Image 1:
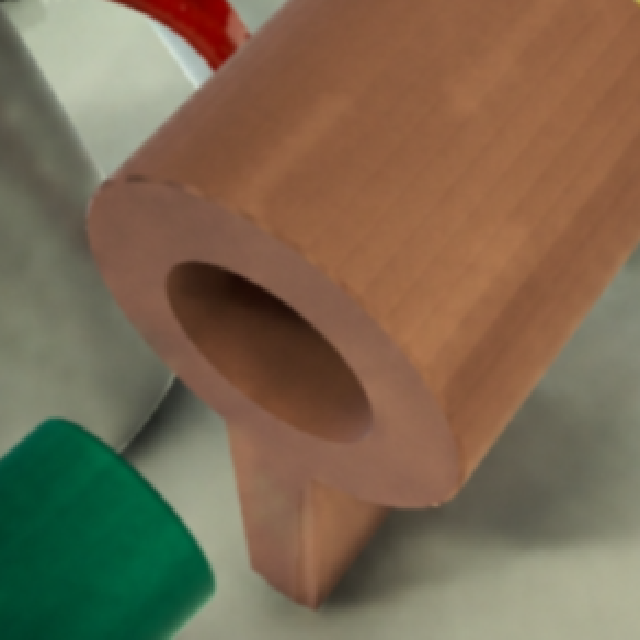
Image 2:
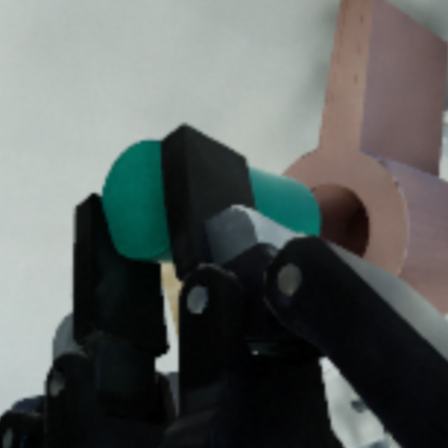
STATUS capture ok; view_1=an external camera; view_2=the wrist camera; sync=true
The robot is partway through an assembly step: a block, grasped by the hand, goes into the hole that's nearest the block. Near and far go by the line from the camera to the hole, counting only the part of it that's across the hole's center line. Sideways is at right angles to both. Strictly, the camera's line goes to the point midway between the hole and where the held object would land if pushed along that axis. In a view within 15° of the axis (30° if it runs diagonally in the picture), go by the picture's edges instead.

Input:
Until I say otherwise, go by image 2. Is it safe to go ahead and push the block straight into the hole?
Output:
No. Swing the block's tail end 7° further from the camera, pivoting on its leading end. Then push it straight in.
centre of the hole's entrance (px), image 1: (267, 355)
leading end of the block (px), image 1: (133, 506)
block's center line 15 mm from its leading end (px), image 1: (33, 598)
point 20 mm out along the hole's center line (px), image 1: (164, 476)
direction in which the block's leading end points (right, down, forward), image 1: [0.63, -0.61, 0.48]
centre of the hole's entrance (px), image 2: (326, 230)
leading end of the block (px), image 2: (280, 223)
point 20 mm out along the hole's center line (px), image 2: (289, 224)
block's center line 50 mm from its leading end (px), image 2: (171, 204)
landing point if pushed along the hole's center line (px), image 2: (327, 232)
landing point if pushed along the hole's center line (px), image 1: (265, 352)
